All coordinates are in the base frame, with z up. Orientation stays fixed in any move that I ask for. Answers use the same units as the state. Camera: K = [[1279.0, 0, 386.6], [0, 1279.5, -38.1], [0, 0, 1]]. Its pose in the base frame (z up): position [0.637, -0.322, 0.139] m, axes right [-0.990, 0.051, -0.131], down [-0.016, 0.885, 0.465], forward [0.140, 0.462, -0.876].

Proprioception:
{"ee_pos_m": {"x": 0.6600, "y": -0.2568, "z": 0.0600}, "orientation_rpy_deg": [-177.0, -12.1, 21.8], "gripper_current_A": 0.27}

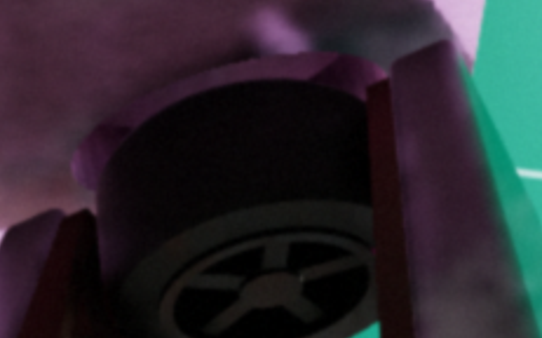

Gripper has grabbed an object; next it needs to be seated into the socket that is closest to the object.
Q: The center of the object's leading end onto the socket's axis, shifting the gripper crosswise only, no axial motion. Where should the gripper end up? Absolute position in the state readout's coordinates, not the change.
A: {"x": 0.6602, "y": -0.2566, "z": 0.0600}
